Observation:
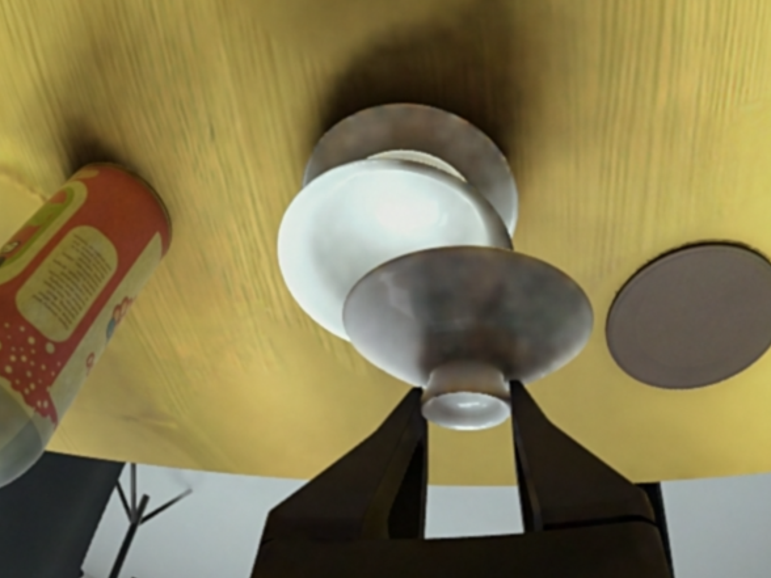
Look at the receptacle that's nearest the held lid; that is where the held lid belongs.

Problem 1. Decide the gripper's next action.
Swing the held lid's tail end 4 deg left and 14 deg towards the camera, pivoting on its leading end. Shift the held lid 26.6 mm left and 14.9 mm away from the camera. Then guide it straight in.
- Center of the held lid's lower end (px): [467, 324]
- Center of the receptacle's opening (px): [394, 266]
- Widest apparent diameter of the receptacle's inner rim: 223 px
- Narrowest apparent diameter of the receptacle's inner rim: 177 px
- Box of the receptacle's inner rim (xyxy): [286, 167, 506, 347]
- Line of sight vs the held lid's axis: 57 deg
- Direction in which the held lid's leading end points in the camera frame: [0.04, -0.78, 0.62]
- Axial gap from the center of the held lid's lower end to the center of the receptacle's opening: 42.2 mm
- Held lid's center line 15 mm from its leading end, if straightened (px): [465, 360]
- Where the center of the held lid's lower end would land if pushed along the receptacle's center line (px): [473, 244]
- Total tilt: 15 deg
